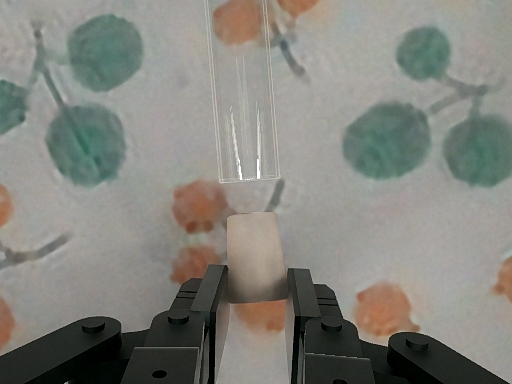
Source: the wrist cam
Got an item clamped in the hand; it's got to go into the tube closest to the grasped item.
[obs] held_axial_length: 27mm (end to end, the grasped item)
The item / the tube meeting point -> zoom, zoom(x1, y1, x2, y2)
zoom(120, 140, 330, 350)
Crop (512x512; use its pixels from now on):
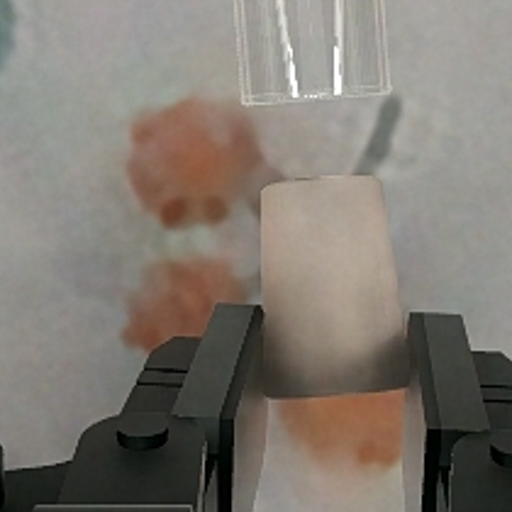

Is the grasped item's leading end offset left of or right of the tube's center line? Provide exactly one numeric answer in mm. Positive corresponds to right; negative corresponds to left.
-0.2

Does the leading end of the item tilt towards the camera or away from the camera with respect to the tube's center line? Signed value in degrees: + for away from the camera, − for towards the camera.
11

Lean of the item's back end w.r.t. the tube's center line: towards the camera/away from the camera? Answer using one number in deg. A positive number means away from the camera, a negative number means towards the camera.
-11
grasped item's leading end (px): [321, 183]
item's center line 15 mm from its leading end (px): [330, 298]
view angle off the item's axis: 83 deg
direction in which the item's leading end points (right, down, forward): [-0.08, -0.98, 0.16]
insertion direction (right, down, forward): [-0.08, -1.00, -0.03]
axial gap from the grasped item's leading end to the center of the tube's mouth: 11.1 mm
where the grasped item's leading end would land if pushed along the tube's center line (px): [314, 99]
